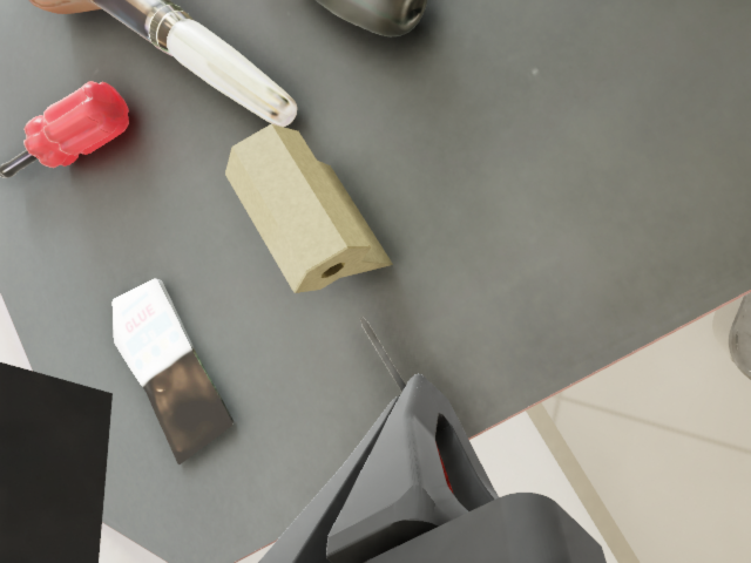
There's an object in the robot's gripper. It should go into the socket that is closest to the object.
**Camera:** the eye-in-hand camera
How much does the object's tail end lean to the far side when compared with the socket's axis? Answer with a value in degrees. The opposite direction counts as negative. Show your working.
If it were straight, the object would be seen about 79° from end-on
It's seen about 79° from end-on
Its tail end leans 79 - 79 = 0°
Answer: 0
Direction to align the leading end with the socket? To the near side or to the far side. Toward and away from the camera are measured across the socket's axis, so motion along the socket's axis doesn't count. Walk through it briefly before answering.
Leading end at [360, 316], socket at [333, 270]
Gap along the axis ≈ 14.5 mm
Pushed straight in, it lands at [336, 277]
Its miss has a component of 7.9 px to the far side
Scale that way ≈ 0.89 px/mm
Offset = 7.9 / 0.89 = 8.9 mm
Answer: Near side
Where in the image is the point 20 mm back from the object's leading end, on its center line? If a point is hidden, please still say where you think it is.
[394, 373]
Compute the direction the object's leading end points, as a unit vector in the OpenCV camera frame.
[-0.51, -0.83, 0.23]
